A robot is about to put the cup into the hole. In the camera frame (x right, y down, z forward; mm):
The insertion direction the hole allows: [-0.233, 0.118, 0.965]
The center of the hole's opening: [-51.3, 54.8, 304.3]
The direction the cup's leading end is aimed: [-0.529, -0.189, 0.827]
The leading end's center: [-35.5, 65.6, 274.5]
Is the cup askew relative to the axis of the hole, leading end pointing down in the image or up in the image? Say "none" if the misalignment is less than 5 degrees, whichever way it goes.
Up
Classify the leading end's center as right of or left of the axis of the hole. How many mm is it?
9 mm right
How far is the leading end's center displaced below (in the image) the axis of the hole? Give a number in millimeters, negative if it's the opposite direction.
14
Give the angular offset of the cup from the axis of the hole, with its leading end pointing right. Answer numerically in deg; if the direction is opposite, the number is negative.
-19
